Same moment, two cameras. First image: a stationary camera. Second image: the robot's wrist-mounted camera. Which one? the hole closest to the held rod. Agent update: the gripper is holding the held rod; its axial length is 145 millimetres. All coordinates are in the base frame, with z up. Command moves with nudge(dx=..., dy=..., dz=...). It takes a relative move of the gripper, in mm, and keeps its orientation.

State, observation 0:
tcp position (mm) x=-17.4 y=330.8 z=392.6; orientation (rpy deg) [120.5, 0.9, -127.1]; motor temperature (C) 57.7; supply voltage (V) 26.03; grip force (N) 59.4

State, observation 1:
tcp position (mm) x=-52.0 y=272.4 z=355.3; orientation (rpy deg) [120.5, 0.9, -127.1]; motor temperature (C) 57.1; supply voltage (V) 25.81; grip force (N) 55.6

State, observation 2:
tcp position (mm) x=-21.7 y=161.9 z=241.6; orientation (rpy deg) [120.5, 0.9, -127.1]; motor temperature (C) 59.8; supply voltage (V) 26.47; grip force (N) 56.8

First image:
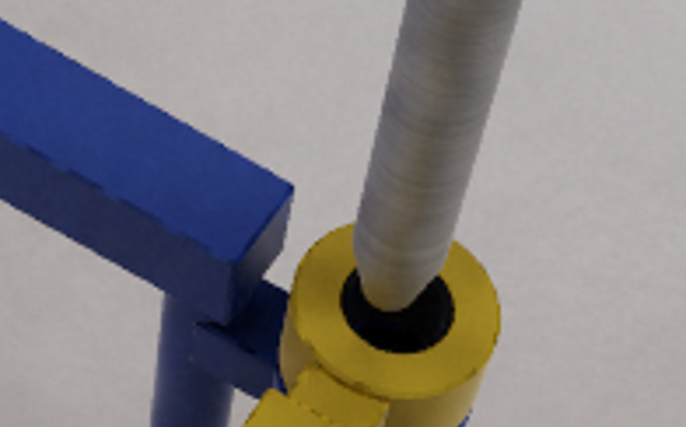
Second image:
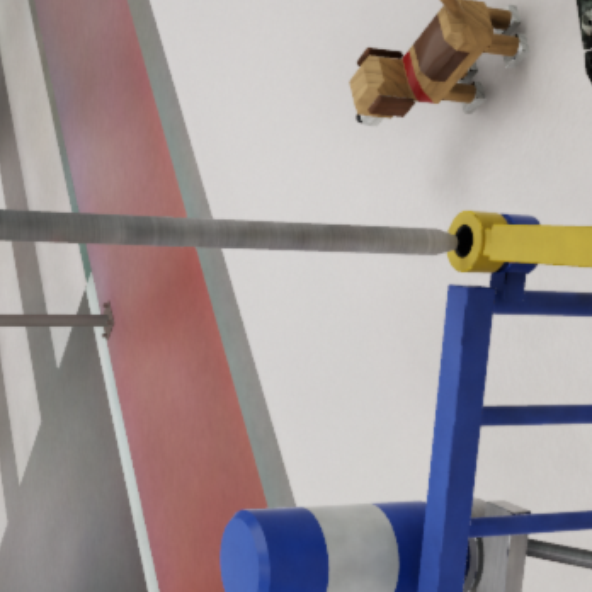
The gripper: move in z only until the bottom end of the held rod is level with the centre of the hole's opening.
nudge(dx=0.0, dy=0.0, dz=-3.6)
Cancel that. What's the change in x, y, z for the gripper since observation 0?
x=-4.3 y=-168.9 z=-151.0
